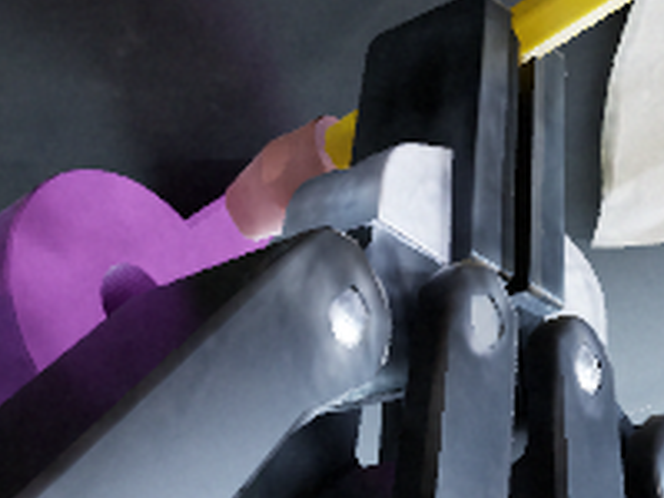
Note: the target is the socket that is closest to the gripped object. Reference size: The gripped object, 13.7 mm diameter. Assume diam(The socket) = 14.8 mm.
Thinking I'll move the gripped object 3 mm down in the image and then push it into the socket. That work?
Not yet. Swing the gripped object's tail end 9° farther from the camera, pivoting on its leading end. Then make that move, and slide it straight in.
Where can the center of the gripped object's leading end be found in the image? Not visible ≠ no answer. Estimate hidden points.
(237, 217)
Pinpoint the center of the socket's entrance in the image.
(136, 307)
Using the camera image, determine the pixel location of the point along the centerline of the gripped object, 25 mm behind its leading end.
(355, 141)
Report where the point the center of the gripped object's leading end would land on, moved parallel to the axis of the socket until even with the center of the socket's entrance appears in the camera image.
(126, 292)
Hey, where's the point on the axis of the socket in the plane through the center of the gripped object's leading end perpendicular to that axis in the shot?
(248, 232)
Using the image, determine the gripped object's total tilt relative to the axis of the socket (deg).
9
